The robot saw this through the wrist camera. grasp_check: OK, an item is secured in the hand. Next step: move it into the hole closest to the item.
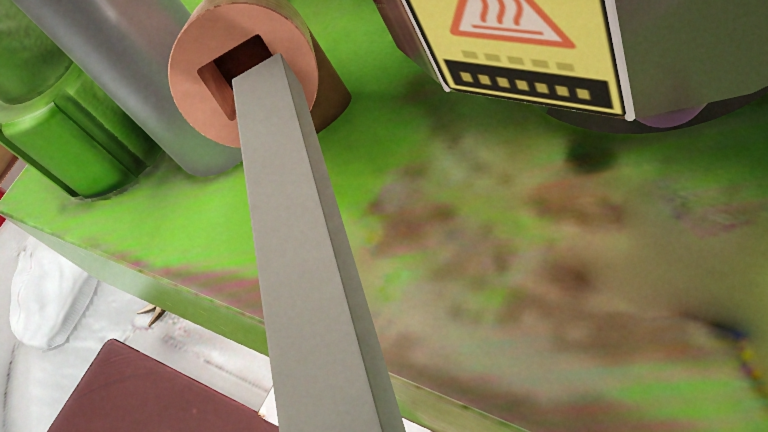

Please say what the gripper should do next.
Swing the item's tail end 5° left and 12° up in the image, pivoting on its leading end. Shift the item 6.0 mm left. Then slide it straight in.
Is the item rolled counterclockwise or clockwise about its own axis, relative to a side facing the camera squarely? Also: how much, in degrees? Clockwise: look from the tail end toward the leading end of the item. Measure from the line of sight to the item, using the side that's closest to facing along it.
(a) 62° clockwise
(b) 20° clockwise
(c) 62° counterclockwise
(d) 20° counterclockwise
d
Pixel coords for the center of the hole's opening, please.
(244, 78)
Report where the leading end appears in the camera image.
(267, 82)
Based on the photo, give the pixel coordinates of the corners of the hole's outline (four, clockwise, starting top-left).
(195, 70), (258, 32), (292, 86), (230, 122)
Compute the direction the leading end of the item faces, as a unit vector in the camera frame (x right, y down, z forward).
[-0.22, -0.58, 0.79]
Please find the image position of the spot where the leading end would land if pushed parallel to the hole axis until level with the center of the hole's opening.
(267, 80)
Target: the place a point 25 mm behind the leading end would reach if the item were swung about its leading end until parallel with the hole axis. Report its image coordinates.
(266, 108)
